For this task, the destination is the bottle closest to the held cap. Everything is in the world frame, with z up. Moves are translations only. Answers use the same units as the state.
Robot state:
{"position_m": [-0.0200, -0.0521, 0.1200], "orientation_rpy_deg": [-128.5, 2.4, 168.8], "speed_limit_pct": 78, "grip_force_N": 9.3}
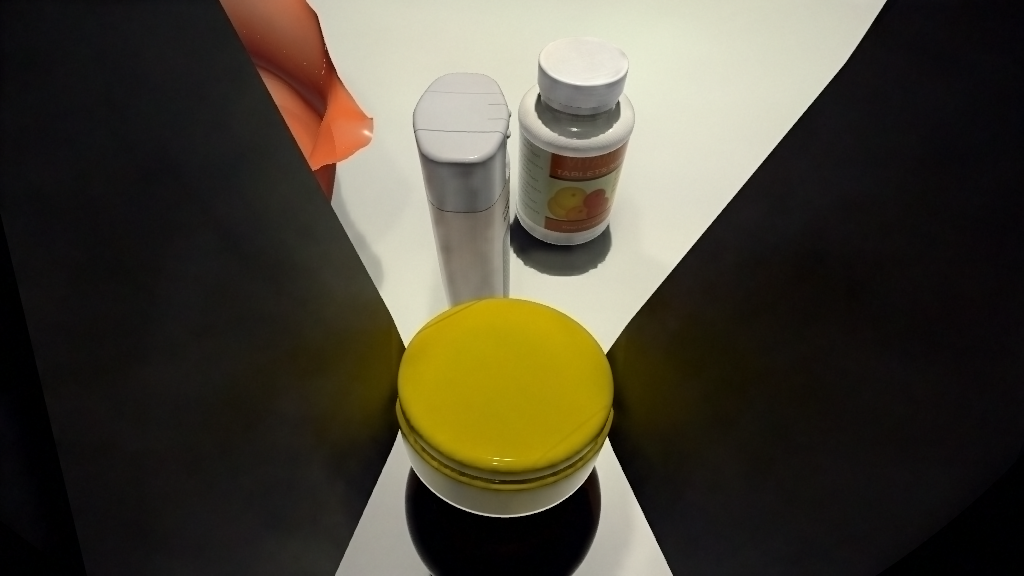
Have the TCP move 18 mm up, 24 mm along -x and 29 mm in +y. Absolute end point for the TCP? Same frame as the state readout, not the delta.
[-0.0440, -0.0231, 0.1380]
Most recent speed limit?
78%
